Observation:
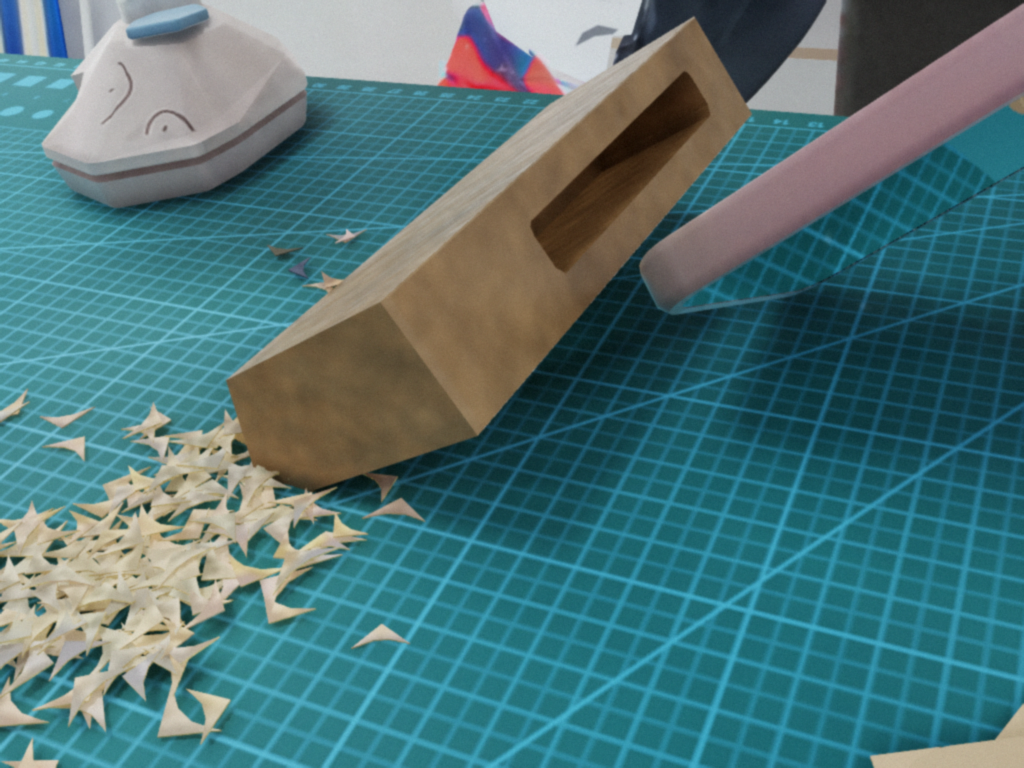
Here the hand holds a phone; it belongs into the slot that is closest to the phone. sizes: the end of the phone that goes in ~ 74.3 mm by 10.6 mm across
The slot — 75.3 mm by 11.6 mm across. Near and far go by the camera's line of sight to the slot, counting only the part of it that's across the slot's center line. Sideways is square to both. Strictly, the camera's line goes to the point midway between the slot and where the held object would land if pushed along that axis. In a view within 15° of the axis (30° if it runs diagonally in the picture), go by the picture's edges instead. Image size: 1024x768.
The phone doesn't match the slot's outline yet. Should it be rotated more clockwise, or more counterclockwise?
It should be rotated more counterclockwise.
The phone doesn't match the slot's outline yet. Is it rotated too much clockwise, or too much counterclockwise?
It's rotated too much clockwise.
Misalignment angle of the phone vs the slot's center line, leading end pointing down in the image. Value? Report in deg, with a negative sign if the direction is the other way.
9
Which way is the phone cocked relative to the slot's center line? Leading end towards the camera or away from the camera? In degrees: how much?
9° towards
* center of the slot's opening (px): (630, 162)
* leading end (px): (718, 285)
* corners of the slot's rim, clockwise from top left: (527, 225), (686, 68), (712, 112), (562, 277)
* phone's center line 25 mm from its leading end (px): (824, 221)
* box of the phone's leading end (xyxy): [629, 257, 790, 320]
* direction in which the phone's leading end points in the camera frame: [-0.70, 0.43, 0.57]
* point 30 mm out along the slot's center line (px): (751, 99)
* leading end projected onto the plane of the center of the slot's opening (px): (689, 296)
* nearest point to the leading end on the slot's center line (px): (659, 147)
